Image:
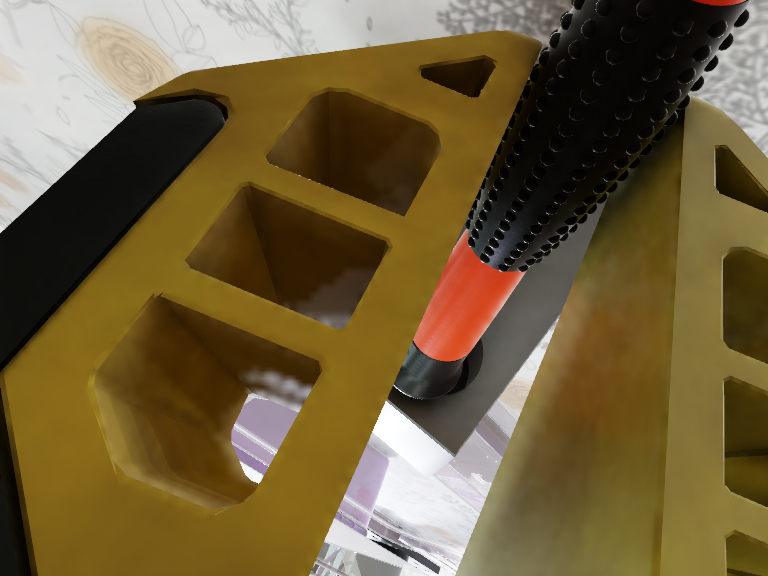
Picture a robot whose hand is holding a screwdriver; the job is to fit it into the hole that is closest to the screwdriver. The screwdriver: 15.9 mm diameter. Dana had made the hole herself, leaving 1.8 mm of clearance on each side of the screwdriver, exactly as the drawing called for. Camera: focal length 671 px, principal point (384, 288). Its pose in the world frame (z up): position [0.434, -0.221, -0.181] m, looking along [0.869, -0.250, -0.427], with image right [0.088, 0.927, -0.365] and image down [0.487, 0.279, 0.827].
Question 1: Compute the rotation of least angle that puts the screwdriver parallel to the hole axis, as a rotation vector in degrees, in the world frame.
[1, 3, 1]
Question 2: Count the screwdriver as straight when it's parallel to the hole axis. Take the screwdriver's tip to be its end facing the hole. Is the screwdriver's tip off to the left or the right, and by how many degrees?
The left, 2°
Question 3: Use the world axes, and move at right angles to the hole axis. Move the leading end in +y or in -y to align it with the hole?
+y
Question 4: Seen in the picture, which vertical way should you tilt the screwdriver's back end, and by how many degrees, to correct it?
Down, 2°
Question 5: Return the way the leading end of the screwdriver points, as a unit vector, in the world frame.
[0.96, -0.26, 0.05]
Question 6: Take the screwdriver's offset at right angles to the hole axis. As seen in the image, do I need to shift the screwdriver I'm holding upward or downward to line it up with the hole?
upward
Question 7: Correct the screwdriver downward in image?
No
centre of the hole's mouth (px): (435, 348)
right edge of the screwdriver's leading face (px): (459, 364)
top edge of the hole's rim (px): (434, 303)
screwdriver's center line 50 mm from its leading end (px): (508, 231)
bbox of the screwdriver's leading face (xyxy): [381, 325, 459, 401]
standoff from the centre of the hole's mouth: 1.4 mm
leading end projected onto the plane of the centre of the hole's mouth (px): (419, 364)
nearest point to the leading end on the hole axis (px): (437, 345)
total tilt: 3 degrees
